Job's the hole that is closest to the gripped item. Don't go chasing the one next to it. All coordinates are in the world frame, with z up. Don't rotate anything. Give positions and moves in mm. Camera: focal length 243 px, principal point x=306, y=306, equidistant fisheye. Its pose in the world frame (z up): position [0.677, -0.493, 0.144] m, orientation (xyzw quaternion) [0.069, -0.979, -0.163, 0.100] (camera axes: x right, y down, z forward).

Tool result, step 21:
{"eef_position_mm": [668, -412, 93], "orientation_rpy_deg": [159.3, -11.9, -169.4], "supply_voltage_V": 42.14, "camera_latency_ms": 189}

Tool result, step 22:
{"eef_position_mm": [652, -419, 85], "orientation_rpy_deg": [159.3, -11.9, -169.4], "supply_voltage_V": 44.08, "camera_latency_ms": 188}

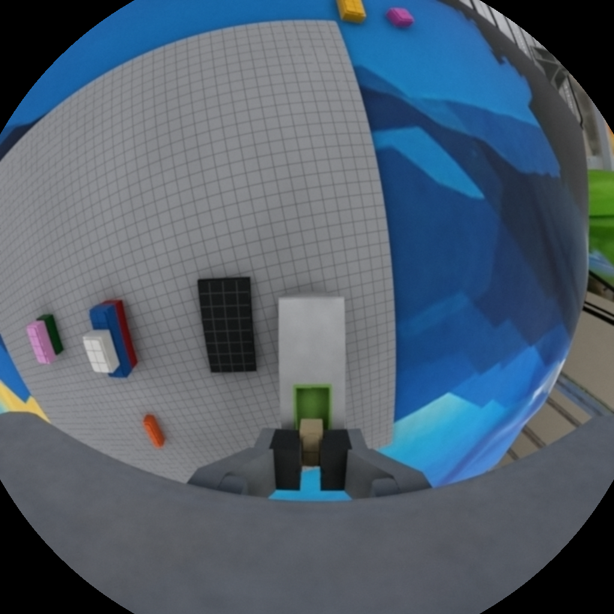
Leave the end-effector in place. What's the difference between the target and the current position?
[0, 0, 0]
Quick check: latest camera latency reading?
188 ms
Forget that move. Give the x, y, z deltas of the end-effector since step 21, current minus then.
[-16, -7, -8]
